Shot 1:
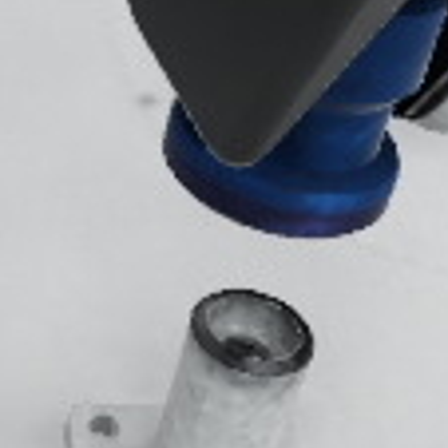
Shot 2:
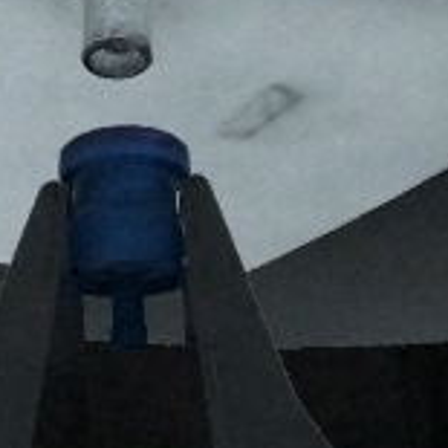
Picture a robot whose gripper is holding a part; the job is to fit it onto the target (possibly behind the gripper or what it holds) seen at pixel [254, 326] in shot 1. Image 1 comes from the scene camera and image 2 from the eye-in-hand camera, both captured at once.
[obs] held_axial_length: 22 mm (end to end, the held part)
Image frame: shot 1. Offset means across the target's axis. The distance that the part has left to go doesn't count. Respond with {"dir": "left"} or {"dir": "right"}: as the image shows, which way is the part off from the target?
{"dir": "left"}
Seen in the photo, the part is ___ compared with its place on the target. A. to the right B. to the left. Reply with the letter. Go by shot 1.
B
